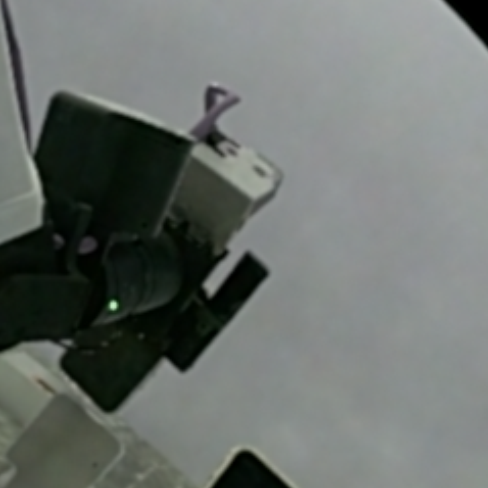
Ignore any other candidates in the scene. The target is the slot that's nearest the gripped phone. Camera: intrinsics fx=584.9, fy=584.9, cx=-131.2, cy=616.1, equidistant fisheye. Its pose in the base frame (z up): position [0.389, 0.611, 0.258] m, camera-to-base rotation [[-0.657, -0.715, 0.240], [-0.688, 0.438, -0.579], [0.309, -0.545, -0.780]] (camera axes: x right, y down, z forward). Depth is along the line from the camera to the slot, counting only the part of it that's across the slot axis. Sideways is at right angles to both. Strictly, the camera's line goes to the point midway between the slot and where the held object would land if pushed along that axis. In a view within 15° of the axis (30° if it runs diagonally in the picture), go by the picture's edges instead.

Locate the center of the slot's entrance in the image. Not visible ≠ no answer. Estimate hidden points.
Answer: (69, 405)
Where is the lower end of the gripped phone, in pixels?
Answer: (81, 393)
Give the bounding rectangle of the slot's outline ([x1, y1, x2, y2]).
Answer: [34, 378, 103, 434]
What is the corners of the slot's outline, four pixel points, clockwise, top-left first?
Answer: (34, 380), (40, 378), (103, 431), (98, 434)
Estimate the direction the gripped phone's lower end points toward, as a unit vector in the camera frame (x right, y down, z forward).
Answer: [-0.37, 0.48, 0.80]
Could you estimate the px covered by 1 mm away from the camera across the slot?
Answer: 0.4
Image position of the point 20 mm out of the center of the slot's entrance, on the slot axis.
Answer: (80, 388)
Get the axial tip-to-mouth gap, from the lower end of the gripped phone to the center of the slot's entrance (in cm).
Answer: 1.59
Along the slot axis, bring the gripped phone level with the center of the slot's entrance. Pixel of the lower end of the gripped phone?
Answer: (72, 407)
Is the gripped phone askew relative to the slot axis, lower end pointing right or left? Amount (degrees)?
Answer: 5 deg left
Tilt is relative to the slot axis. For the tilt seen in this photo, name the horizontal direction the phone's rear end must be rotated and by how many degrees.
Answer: Left, 5°
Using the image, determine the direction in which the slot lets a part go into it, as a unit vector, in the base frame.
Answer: [0.00, 0.00, -1.00]
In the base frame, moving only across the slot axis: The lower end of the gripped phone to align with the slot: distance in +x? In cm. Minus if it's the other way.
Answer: 0.28
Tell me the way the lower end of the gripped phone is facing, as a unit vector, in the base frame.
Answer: [0.09, 0.00, -1.00]
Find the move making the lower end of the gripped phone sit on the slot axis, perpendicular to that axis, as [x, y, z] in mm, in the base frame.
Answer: [2.8, 2.1, 0.0]
